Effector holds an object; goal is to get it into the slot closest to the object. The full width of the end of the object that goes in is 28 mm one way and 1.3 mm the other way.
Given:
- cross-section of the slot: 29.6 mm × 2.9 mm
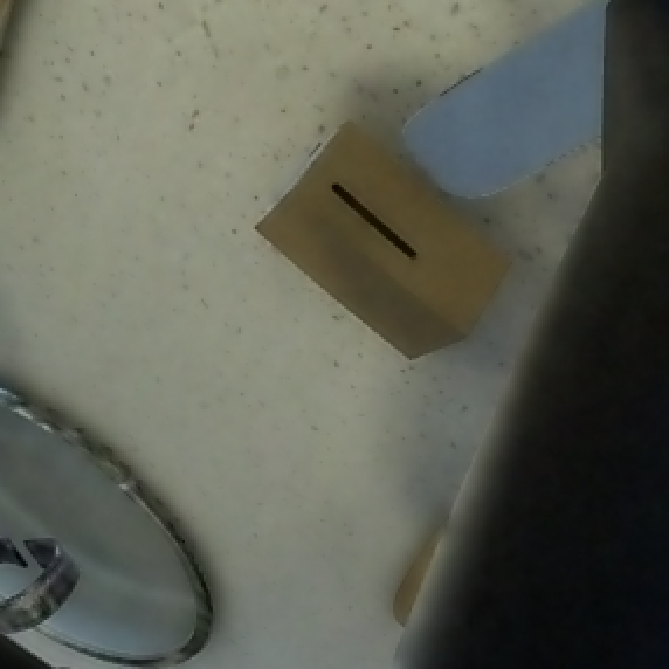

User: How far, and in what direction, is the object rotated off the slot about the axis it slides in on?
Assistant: 4 degrees clockwise

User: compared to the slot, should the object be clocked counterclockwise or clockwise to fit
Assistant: counterclockwise

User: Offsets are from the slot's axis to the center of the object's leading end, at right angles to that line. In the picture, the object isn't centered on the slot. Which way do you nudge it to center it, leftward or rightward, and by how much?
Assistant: Leftward, 3.5 mm

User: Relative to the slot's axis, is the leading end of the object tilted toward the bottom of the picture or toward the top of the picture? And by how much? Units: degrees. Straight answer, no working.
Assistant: 5 degrees down

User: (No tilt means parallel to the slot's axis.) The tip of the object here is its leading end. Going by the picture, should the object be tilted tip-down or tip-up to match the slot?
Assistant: tip-up

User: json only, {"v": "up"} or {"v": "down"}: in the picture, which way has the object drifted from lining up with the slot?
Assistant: {"v": "up"}

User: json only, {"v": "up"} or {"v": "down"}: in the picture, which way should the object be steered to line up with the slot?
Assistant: {"v": "down"}

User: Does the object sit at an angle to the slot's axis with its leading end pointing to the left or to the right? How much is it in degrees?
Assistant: 6 degrees left

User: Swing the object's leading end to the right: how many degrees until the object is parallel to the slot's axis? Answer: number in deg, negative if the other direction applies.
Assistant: 6

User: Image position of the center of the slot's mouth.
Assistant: (374, 221)

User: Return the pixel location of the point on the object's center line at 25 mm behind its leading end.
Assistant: (470, 143)

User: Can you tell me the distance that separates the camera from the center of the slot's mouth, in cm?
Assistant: 32.0 cm

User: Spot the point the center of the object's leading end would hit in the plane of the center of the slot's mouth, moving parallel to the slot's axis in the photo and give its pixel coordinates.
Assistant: (397, 193)

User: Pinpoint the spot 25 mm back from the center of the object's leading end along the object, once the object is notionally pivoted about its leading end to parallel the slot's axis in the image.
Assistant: (460, 146)
